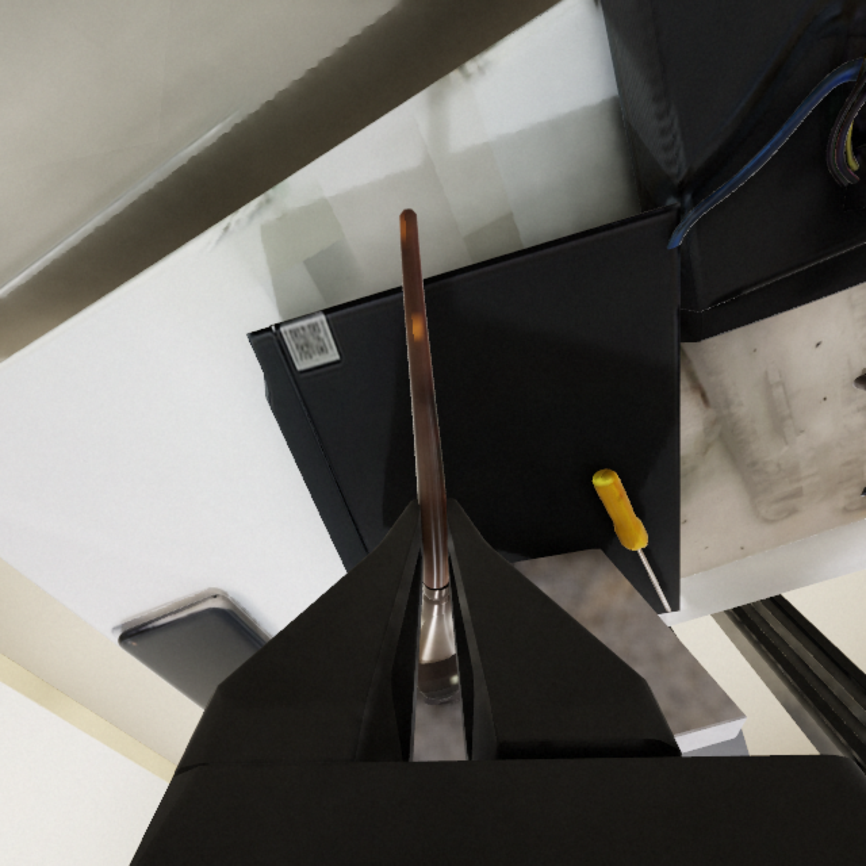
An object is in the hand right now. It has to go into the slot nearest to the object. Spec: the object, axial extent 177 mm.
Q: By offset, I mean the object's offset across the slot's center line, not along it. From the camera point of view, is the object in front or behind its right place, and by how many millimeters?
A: In front, 3.7 mm

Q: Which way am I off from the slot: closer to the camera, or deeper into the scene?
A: Closer to the camera.

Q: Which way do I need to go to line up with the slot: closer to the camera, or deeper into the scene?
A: Deeper into the scene.

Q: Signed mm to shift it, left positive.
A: -1.5 mm

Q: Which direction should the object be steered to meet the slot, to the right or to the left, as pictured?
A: It should be steered to the right.

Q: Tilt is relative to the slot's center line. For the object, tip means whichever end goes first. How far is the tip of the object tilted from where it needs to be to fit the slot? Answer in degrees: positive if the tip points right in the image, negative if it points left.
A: +1.7°

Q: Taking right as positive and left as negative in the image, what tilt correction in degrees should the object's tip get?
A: -1.7°

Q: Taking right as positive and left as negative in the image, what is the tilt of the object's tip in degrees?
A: 1.7°
